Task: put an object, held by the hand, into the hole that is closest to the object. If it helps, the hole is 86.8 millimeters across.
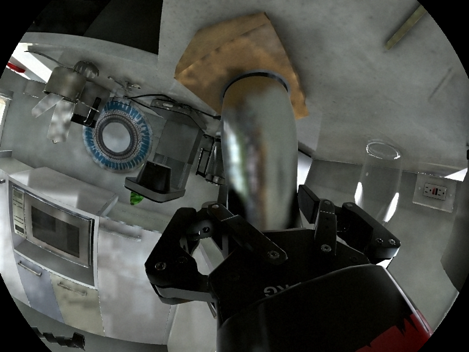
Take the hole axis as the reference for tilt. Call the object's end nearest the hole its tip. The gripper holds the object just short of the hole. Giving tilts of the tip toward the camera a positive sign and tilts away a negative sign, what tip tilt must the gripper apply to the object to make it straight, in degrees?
-3°
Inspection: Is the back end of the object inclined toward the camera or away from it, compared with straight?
The back end is inclined 3° away from the camera.
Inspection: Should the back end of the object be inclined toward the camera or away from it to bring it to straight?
The back end should be inclined 3° toward the camera.
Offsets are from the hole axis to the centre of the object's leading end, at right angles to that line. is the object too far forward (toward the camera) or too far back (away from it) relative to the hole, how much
too far forward, 8 mm
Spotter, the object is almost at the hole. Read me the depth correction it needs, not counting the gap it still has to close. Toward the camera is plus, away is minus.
-8 mm
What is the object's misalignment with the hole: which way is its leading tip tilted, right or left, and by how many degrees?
Right, 7 degrees
